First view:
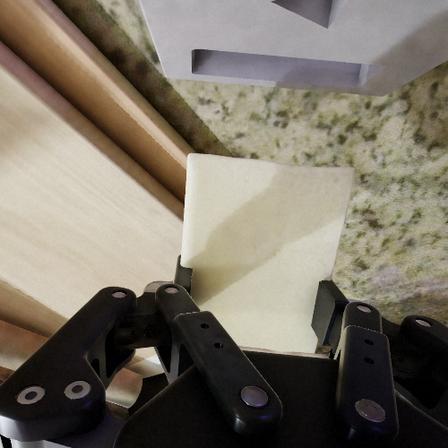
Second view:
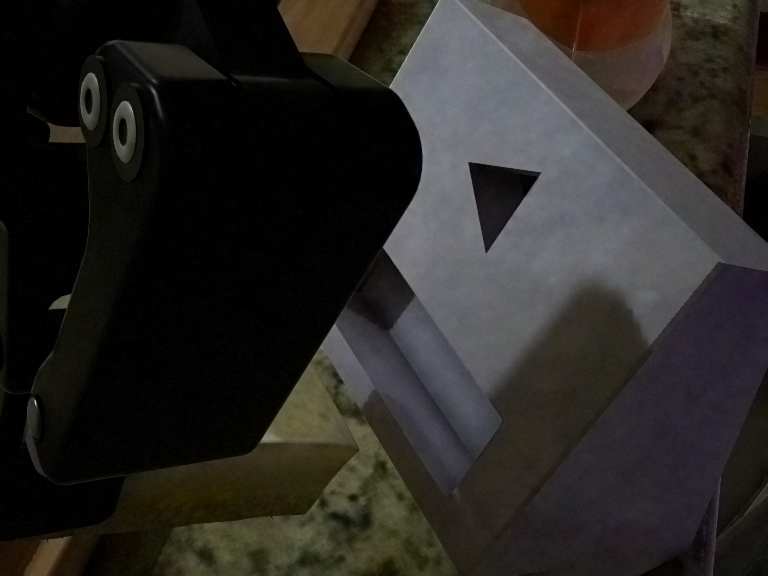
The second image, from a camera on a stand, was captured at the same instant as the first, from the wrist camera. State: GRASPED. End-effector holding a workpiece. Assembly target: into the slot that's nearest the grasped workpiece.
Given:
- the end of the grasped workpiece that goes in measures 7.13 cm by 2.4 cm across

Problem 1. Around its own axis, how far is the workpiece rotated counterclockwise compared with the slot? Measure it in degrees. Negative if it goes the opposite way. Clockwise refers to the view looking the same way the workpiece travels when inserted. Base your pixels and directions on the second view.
-1

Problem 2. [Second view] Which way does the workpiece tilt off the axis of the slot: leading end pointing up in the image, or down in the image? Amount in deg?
up, 1°

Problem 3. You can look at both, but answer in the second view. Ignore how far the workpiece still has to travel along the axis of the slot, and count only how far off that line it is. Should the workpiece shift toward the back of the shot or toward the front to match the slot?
Toward the front

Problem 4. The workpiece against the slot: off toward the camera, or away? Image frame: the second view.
away

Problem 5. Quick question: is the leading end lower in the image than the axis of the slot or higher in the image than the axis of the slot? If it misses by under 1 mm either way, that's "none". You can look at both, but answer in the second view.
lower

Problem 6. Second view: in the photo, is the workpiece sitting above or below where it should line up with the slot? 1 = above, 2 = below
2

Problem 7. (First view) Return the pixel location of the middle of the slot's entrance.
(280, 69)

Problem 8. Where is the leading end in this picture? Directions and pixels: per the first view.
(267, 161)

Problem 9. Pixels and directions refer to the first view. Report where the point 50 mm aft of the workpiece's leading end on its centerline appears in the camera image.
(251, 270)

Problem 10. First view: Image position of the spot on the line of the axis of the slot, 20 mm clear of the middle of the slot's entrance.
(272, 124)

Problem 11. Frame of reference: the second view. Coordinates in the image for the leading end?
(270, 356)

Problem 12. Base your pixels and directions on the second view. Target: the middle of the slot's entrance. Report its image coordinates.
(398, 345)

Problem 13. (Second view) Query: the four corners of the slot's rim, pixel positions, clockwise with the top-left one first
(356, 210), (506, 419), (445, 500), (311, 286)

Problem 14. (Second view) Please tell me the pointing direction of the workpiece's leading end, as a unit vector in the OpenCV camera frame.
[0.76, 0.07, 0.65]

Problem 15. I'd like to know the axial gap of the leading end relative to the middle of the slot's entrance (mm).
34 mm

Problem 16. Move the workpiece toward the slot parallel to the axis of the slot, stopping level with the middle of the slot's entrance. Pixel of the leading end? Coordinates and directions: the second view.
(389, 362)

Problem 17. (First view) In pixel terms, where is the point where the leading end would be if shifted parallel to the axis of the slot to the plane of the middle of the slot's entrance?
(279, 74)

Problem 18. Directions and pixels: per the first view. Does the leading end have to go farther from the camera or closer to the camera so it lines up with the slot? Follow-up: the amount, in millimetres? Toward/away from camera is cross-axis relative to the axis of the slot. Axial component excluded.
closer, 5 mm

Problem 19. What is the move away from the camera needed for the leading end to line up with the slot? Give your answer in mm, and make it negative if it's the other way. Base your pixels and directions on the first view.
-5

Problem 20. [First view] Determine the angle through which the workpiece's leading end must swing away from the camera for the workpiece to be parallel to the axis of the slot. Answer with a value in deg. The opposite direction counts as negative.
1

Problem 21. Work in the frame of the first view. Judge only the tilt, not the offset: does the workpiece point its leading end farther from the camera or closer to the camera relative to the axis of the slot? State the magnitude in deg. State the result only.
closer, 1°
